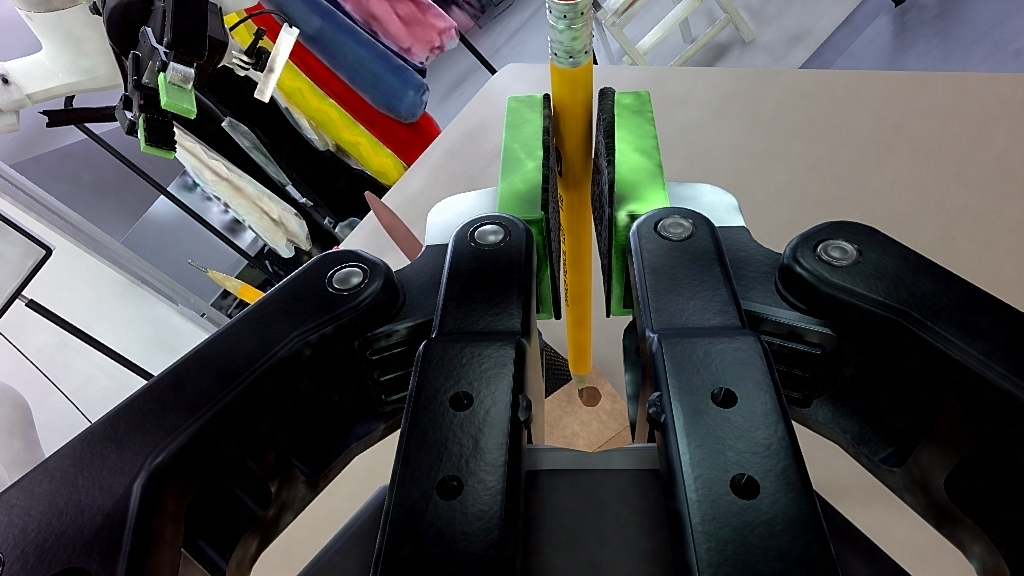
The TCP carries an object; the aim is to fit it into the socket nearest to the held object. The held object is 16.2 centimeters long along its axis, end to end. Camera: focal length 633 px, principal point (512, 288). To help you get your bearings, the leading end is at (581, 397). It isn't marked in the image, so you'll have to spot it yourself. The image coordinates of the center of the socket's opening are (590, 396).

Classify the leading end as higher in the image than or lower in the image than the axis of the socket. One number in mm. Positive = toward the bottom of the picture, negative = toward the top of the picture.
1.6
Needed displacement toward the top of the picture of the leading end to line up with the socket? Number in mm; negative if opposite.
1.6
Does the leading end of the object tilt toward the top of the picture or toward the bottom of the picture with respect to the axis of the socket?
down
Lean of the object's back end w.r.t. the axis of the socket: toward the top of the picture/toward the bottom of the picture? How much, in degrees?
8.8 degrees up
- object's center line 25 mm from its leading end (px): (580, 366)
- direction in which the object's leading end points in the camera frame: [0.10, 0.54, 0.83]
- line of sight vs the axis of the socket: 14.5 degrees
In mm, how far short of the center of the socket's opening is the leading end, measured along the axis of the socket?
Can't tell exactly from nearly end-on: probably 0 to 14 mm. A side view would settle it.
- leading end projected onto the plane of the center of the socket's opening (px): (581, 400)
